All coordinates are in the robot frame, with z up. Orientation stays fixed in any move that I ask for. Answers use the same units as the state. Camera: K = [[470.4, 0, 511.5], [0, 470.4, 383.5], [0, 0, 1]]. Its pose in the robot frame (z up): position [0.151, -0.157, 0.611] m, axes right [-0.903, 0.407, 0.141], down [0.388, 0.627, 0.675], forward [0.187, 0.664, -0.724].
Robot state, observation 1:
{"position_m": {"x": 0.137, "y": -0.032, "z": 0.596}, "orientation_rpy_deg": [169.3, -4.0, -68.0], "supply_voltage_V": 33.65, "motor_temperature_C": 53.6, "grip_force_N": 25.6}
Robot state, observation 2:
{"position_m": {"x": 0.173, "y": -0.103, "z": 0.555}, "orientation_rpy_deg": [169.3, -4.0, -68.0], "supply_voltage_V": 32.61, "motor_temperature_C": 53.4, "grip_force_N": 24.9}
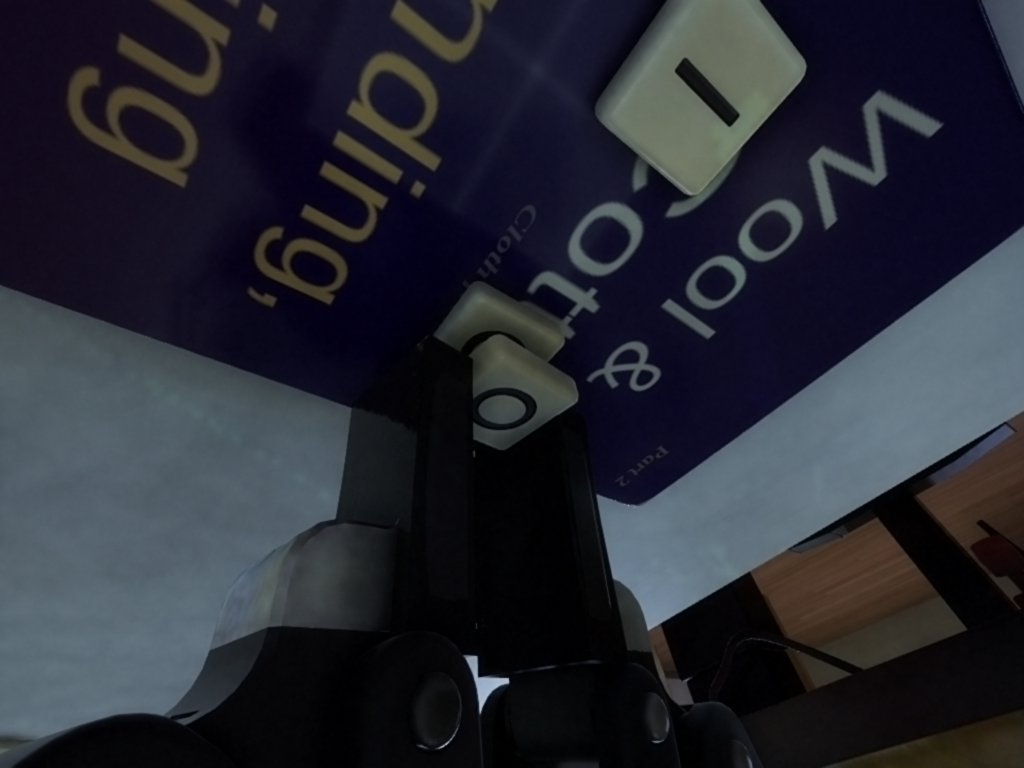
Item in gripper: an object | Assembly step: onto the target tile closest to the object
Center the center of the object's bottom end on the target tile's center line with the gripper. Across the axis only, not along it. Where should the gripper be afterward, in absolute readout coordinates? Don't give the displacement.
{"x": 0.172, "y": -0.106, "z": 0.555}

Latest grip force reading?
24.9 N
